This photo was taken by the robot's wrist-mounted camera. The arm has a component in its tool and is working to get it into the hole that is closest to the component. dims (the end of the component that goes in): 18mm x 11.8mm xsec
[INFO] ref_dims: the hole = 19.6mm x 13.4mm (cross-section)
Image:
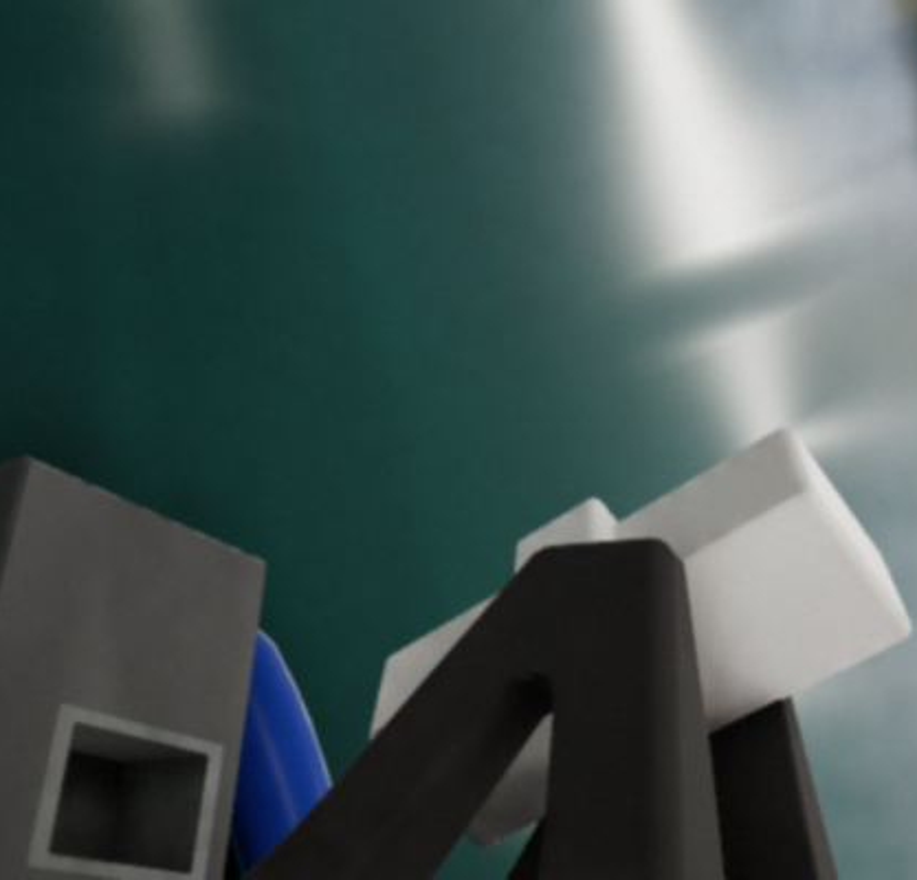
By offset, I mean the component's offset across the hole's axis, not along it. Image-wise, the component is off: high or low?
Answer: High
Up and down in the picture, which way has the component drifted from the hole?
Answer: Up
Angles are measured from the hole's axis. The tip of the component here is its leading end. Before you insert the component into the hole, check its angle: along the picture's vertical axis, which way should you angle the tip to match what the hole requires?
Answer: Up
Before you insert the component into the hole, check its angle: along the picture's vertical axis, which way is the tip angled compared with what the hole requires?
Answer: Down
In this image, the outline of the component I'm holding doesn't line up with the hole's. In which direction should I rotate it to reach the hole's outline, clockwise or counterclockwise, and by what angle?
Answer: Counterclockwise, 30.8°.
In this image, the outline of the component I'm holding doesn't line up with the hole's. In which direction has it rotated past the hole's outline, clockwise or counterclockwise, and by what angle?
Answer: Clockwise, 30.8°.
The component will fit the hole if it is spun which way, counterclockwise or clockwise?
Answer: counterclockwise
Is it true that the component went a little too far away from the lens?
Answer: Yes
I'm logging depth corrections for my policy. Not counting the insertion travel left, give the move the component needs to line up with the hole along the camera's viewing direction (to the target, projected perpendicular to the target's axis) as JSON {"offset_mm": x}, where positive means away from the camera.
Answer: {"offset_mm": -9}
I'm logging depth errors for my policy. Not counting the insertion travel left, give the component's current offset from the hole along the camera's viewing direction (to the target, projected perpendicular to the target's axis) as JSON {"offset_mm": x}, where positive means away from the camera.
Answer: {"offset_mm": 9}
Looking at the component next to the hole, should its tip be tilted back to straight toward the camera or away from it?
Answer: Its tip should be tilted back away from the camera.
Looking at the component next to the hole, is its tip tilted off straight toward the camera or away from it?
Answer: Its tip is tilted off toward the camera.
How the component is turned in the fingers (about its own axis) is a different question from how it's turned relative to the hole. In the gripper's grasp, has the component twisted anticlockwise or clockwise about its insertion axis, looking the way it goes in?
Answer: Clockwise
